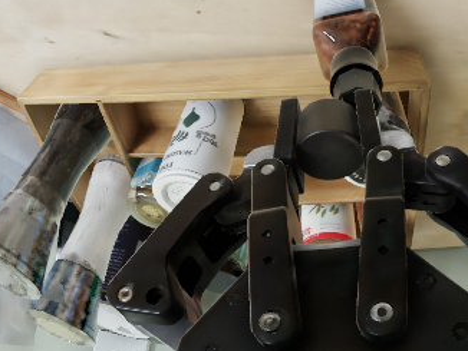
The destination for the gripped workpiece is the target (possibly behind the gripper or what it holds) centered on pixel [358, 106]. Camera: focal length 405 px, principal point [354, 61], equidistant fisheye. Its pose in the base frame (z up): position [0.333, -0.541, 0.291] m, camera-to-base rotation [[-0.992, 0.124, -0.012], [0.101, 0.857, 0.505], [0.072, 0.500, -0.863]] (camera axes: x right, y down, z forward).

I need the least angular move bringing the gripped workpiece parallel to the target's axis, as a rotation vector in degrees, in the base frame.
[0, 0, 0]
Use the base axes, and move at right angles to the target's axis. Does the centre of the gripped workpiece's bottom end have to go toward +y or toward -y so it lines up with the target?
+y
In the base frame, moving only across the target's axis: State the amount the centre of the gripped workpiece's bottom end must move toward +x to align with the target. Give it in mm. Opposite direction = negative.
-13.2
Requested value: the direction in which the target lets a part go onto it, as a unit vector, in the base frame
[0.00, 0.00, -1.00]
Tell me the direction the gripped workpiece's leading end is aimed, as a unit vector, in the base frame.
[0.01, -0.01, -1.00]
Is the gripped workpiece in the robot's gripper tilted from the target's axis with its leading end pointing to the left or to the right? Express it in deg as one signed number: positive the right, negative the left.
-0.4
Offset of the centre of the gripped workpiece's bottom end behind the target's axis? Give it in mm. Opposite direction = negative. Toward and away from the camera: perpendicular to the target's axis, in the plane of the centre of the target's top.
-2.9
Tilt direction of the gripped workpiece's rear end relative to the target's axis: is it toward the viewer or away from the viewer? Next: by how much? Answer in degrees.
away, 0.3 deg
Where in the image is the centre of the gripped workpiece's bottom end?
[328, 123]
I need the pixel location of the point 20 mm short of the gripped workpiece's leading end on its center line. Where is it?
[330, 156]
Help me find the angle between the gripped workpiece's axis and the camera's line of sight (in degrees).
39.1 deg
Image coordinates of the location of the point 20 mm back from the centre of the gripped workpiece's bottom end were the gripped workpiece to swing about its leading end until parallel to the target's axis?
[330, 156]
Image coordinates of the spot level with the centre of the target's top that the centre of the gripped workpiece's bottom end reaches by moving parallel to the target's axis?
[328, 103]
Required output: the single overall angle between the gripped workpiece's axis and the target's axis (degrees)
0.5 deg
